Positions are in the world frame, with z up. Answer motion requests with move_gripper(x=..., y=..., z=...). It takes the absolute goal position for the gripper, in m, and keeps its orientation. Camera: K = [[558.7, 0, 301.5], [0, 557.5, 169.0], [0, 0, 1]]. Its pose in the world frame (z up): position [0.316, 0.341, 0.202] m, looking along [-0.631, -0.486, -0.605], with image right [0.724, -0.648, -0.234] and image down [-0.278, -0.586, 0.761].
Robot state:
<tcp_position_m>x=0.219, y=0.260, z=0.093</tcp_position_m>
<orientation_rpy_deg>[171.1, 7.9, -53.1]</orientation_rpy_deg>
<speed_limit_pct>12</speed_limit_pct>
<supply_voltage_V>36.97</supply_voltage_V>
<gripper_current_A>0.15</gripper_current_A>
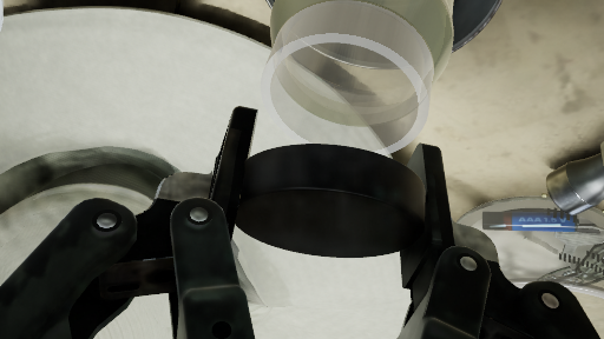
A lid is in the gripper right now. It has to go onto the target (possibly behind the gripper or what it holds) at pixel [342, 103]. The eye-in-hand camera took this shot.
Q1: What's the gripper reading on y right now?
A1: 0.260 m
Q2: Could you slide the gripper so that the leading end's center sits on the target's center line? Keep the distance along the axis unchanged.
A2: move_gripper(x=0.237, y=0.279, z=0.093)
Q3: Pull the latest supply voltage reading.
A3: 36.97 V
